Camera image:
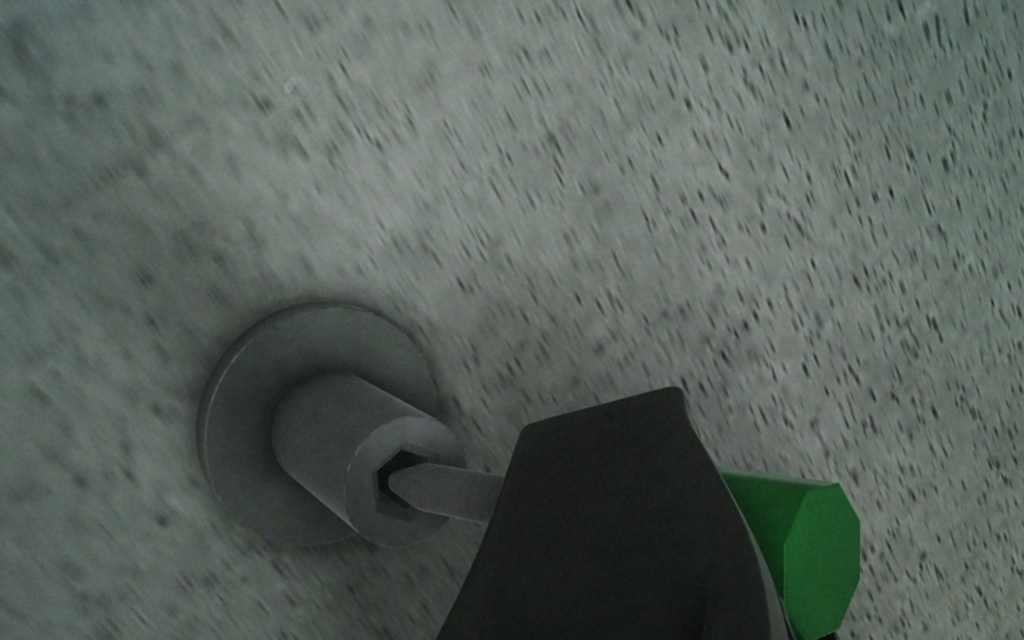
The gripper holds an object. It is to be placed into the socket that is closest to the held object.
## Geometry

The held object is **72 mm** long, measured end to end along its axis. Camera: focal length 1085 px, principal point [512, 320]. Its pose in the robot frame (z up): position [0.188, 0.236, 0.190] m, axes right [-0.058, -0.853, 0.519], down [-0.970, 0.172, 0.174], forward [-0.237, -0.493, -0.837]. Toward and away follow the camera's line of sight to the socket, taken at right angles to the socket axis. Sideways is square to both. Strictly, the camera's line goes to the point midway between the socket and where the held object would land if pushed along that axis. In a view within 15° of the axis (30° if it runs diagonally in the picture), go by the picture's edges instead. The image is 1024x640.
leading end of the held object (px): [395, 480]
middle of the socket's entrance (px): [408, 482]
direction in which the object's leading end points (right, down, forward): [-0.71, -0.01, 0.71]
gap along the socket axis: 6.1 mm
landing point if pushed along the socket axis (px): [378, 469]
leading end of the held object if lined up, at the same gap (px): [425, 494]

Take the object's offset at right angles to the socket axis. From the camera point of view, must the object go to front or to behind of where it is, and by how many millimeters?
To behind, 5.9 mm

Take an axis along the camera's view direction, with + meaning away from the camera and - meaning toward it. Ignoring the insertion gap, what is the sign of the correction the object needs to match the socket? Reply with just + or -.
+

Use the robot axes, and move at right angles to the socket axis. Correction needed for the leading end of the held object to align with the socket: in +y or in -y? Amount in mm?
-y, 4.9 mm

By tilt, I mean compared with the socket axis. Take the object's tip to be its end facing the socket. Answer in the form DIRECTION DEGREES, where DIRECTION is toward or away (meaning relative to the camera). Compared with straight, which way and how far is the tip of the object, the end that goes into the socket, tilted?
toward 6

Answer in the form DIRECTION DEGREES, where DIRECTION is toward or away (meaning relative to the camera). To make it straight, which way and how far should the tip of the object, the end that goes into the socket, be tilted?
away 6

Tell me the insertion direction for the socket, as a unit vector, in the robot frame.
[0.00, 0.00, -1.00]

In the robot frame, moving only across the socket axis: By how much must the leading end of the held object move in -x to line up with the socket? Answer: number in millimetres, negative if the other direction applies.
3.5

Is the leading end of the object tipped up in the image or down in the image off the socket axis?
down

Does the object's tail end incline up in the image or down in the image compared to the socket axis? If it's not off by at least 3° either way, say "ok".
up

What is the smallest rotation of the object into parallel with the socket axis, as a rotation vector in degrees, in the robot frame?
[-15, -7, 0]
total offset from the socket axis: 6.0 mm
